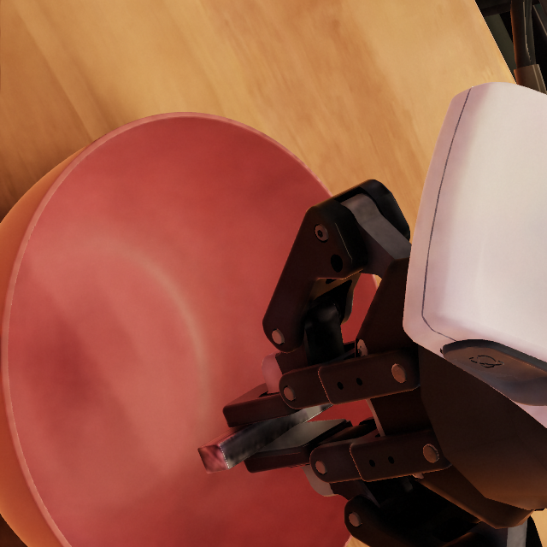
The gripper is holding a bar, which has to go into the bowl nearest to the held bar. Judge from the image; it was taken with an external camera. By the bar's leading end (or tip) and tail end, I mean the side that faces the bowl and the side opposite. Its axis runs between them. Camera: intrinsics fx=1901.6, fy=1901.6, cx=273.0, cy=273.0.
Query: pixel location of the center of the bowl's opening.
(216, 366)
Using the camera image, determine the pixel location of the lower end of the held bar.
(258, 426)
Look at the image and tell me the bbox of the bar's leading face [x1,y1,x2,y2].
[196, 381, 317, 474]
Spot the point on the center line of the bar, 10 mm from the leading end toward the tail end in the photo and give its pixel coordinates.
(278, 423)
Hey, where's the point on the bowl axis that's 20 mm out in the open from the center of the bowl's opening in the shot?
(257, 361)
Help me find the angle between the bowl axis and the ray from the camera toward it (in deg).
41.6 degrees
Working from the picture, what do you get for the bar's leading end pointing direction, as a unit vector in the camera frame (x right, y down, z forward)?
[-0.67, 0.18, 0.72]
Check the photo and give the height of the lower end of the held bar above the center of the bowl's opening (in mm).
3 mm
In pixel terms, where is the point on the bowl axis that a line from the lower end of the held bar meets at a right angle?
(222, 365)
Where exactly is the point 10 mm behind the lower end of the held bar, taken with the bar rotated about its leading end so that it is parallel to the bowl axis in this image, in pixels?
(279, 425)
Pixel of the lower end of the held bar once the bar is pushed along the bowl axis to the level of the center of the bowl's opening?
(252, 427)
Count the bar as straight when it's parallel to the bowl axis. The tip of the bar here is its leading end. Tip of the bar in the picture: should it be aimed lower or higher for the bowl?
higher
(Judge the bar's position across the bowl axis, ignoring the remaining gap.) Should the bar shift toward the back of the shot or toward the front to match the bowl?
Toward the front
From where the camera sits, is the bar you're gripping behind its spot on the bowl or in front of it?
Behind
